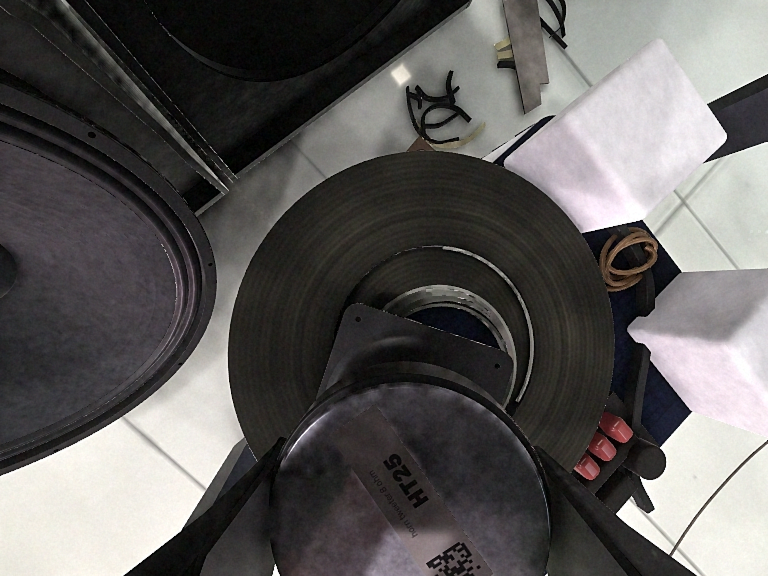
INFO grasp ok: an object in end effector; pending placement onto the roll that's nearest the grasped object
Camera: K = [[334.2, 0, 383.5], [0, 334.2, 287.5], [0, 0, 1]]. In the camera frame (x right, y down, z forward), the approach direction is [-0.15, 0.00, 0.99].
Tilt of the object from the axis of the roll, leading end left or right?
Right

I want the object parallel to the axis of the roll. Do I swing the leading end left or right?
Left

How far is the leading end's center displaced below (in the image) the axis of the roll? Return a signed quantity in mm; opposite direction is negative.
27.4

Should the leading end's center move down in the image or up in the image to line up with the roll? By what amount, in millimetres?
Up, 27.4 mm
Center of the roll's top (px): (438, 350)
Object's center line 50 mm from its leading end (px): (405, 456)
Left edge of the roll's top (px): (226, 356)
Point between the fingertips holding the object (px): (405, 440)
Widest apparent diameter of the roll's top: 403 px
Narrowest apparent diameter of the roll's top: 384 px
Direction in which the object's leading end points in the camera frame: [0.05, -0.01, 1.00]
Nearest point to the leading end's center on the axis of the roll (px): (446, 355)
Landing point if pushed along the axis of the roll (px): (398, 399)
